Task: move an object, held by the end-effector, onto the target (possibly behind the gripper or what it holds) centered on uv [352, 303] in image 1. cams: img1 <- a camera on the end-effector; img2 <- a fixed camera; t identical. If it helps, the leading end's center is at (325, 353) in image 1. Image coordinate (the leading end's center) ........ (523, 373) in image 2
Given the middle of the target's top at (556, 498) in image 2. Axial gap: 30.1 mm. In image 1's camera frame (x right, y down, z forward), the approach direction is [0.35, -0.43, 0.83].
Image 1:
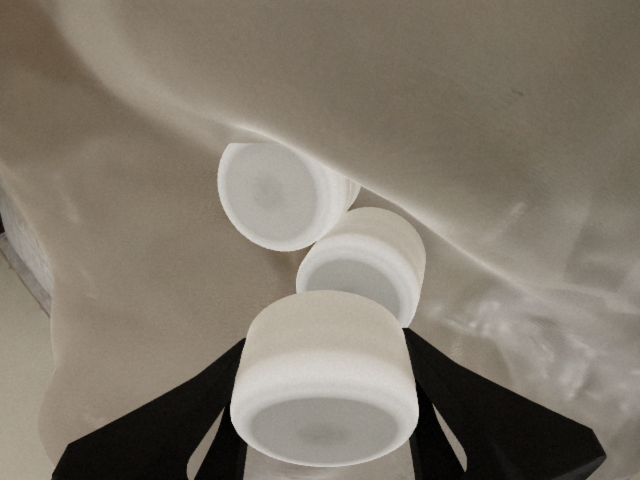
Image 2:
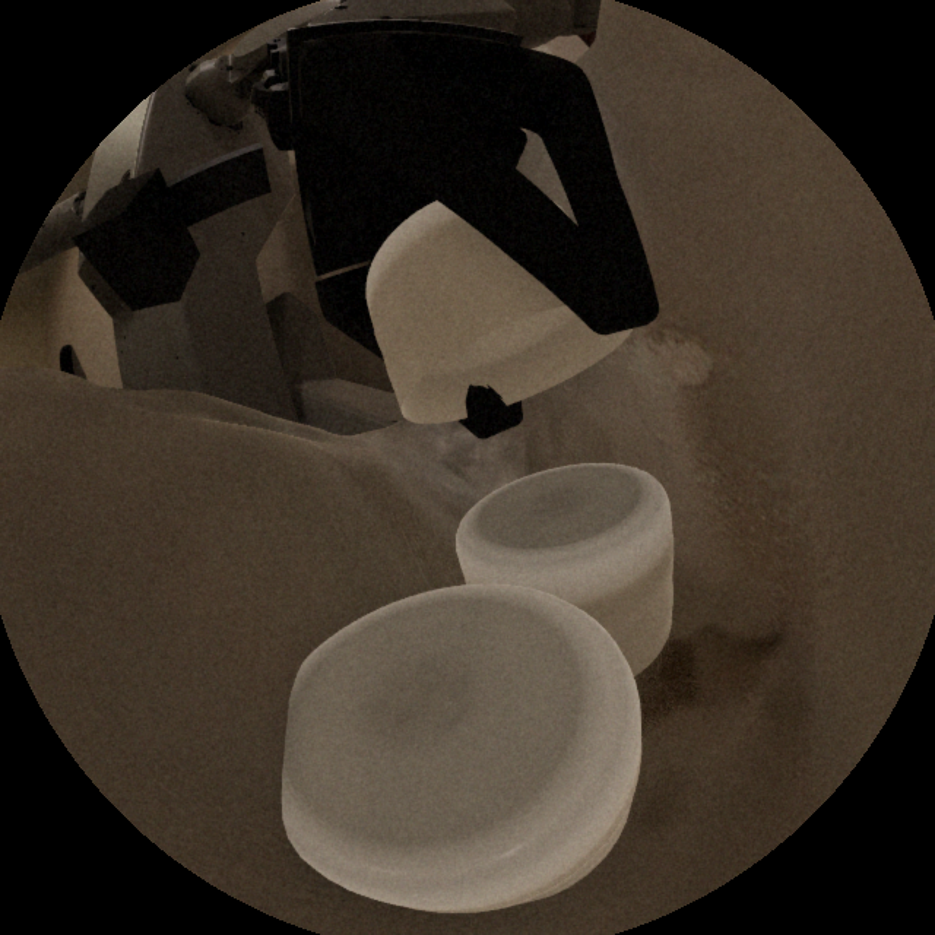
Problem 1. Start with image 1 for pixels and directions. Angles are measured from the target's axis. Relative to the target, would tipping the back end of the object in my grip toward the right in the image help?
No
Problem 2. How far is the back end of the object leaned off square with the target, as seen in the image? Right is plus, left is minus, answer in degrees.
18°
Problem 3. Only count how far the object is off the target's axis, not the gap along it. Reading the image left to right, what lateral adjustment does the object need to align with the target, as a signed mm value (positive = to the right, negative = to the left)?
+0.8 mm
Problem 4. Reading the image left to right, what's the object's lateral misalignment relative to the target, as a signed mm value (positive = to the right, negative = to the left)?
-0.8 mm
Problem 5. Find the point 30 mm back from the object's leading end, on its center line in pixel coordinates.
(324, 431)
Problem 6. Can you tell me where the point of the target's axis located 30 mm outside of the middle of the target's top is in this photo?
(327, 354)
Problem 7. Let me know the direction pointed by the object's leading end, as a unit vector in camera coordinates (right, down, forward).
[0.03, -0.47, 0.88]
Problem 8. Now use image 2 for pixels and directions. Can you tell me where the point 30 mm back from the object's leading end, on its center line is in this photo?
(471, 267)
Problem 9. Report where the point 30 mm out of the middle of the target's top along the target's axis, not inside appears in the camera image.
(523, 373)
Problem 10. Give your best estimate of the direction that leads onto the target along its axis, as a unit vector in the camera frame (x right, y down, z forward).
[0.29, 0.92, 0.25]
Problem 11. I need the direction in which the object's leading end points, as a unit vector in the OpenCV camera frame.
[0.36, 0.93, -0.07]
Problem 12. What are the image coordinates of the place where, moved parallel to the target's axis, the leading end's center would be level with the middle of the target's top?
(555, 500)
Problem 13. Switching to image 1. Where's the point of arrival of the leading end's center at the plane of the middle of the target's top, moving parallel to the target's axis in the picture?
(350, 301)
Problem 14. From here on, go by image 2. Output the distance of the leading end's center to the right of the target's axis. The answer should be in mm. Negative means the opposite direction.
-0.2
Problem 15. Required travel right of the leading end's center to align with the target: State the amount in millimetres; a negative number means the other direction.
0.2
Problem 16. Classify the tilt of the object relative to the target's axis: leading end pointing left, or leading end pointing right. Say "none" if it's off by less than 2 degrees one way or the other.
Right
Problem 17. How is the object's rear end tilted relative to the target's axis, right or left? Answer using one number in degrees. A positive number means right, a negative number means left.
-8
